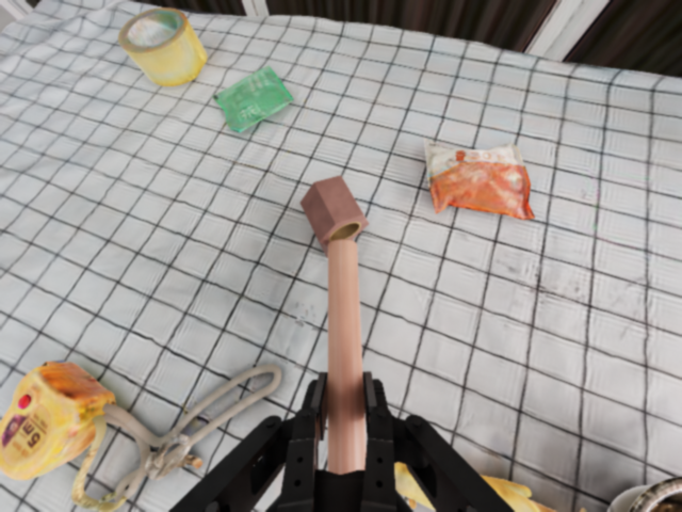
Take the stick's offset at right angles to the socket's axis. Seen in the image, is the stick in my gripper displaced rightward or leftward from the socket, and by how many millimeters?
Leftward, 7.1 mm
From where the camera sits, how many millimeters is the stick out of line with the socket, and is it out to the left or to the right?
7.1 mm, to the left
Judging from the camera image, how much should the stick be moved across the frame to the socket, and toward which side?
7.1 mm toward the right
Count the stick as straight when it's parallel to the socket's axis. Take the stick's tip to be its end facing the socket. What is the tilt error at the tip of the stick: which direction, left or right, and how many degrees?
Right, 24°
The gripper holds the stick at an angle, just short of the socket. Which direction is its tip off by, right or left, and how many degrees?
Right, 24 degrees
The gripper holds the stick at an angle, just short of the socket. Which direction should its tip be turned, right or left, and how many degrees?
Left, 24 degrees
